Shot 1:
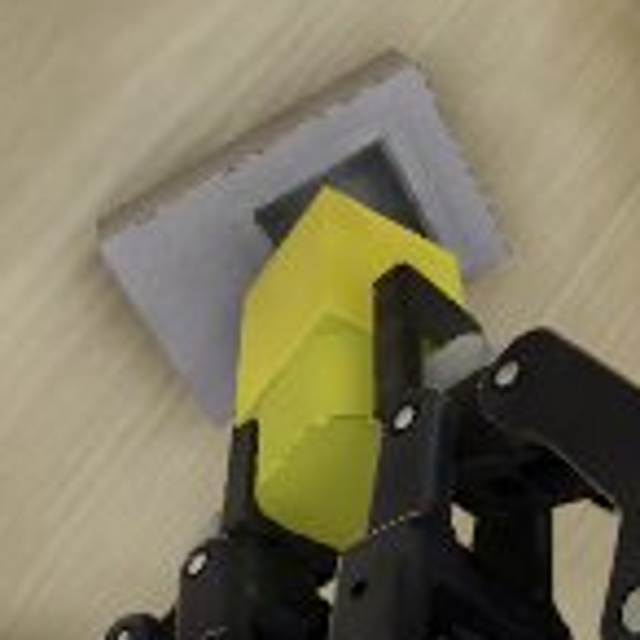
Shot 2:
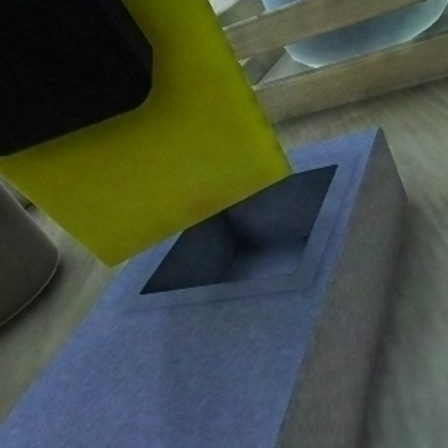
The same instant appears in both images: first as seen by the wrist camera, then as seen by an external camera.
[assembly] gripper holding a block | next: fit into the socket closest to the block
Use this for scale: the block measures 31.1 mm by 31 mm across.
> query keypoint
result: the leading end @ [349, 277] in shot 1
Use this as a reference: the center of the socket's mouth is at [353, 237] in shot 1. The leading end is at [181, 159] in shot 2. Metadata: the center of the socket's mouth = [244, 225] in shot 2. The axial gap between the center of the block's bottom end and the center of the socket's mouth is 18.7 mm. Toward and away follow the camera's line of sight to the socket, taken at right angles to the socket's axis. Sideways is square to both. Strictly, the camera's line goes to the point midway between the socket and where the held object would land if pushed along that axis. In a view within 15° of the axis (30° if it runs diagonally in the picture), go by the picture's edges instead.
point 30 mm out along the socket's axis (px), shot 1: [386, 284]
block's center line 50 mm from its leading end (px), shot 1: [356, 457]
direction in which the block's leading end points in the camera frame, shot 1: [-0.06, -0.50, 0.86]
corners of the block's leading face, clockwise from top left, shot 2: [89, 147], [239, 72], [294, 172], [107, 270]
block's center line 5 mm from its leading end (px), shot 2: [165, 138]
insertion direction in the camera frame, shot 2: [0.37, 0.78, 0.51]
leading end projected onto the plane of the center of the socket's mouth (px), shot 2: [233, 243]
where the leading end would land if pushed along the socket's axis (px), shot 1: [331, 248]
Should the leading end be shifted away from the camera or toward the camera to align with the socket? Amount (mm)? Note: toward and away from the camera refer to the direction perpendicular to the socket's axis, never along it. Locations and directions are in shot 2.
away, 3.9 mm
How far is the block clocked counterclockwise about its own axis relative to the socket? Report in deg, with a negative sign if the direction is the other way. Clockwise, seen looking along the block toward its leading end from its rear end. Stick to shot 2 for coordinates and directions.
31.0
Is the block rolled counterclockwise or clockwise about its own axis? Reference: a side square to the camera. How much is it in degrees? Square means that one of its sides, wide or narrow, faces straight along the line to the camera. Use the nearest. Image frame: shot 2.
clockwise, 10.8°
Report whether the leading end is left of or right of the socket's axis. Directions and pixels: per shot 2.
left
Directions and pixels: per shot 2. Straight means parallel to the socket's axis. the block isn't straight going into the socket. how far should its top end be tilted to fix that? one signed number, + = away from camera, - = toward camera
+19.0°
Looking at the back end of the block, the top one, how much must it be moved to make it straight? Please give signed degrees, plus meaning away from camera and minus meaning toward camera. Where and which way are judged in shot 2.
+19.0°
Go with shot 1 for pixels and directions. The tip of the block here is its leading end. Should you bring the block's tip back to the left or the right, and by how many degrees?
The left, 10.6°
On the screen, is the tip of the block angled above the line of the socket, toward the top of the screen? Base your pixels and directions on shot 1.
Yes
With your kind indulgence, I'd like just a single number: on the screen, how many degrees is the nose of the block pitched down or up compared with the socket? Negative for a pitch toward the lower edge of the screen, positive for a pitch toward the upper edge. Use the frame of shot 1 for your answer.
+15.9°
